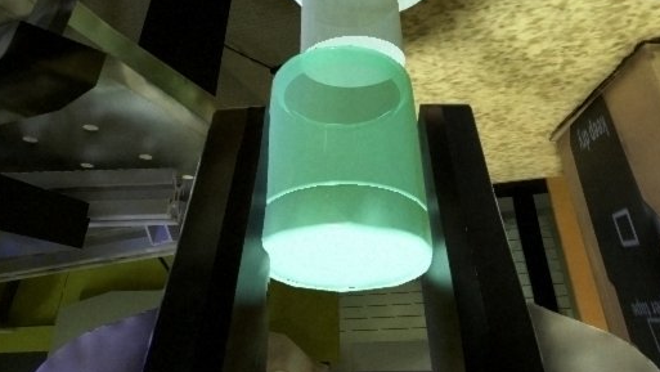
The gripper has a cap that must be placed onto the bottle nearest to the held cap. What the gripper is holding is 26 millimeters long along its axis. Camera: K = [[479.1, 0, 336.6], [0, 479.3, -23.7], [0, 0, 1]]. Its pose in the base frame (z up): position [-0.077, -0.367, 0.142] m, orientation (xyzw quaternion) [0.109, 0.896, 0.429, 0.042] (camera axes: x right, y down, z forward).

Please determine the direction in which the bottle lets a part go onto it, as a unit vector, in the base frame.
[0.00, 0.00, -1.00]
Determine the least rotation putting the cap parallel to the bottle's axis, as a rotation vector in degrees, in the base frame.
[-10, 1, 0]
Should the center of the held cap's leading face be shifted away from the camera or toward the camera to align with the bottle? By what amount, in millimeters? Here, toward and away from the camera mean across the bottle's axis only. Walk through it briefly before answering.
Leading end at x=342, y=89, bottle at x=352, y=63
Gap along the axis ≈ 4.4 mm
Pushed straight on, it lands at x=341, y=65
Its miss has a component of 0.9 px away from the camera
Scale that way ≈ 2.89 px/mm
Offset = 0.9 / 2.89 = 0.3 mm
So: 0.3 mm toward
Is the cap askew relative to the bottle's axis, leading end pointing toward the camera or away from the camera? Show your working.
If it were straight, the cap would be seen about 64° from end-on
It's seen about 55° from end-on
Its tail end leans 64 - 55 = 9° toward the camera, so its leading end points away from the camera
So: Away
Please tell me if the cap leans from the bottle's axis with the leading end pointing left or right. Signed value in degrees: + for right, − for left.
+1
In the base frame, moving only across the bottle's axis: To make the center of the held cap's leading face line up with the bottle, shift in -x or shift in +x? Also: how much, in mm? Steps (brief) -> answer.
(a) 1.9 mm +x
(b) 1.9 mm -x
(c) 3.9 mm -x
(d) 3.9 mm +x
Move right ≈ 1.9 mm, along [-0.98, 0.20, 0.00]
Move away from the camera ≈ -0.3 mm, along [0.20, 0.98, 0.00]
x: 1.9 × -0.98 + -0.3 × 0.2 = -1.9 mm
So: b
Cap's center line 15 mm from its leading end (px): x=342, y=179
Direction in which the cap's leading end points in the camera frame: [0.00, -0.66, 0.75]
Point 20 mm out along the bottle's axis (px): x=357, y=190
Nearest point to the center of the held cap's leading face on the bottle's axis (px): x=353, y=87
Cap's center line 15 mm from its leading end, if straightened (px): x=344, y=186
